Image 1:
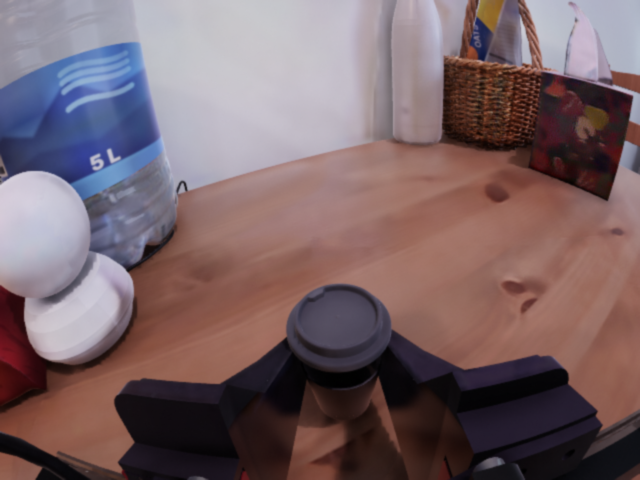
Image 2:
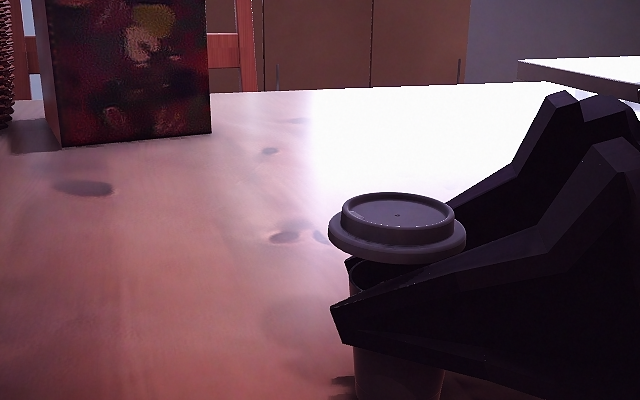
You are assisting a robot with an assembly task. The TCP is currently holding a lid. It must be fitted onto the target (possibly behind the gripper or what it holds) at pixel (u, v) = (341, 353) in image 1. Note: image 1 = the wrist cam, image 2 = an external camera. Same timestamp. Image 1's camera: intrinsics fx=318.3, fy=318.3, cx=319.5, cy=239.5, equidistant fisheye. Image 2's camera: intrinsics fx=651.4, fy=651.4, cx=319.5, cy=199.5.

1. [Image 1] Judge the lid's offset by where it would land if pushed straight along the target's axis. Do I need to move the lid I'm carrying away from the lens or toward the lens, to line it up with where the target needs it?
I need to move it toward the lens.
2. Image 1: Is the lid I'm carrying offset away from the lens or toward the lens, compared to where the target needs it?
It's offset away from the lens.
